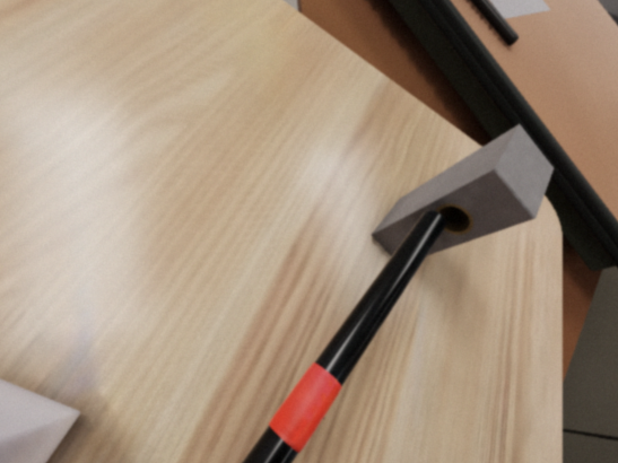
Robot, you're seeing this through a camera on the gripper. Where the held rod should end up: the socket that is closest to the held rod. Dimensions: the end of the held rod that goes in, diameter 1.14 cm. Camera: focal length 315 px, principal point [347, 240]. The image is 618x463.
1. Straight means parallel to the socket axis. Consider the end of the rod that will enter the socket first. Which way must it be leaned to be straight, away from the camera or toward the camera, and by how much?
Away from the camera, 3°
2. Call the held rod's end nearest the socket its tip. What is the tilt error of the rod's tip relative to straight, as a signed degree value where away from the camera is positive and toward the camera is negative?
-3°
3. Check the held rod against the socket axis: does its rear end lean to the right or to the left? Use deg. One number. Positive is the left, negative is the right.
2
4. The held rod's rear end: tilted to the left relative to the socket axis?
Yes
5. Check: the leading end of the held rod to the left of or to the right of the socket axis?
Left
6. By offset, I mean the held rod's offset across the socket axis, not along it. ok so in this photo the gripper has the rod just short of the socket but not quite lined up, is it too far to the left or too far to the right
too far to the left
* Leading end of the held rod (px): [434, 218]
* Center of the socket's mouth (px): [453, 219]
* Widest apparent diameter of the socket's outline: 33 px
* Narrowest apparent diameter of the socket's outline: 23 px
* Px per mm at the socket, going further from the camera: 1.6
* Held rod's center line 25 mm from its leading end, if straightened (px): [410, 257]
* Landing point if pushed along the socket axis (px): [439, 211]
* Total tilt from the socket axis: 3 degrees
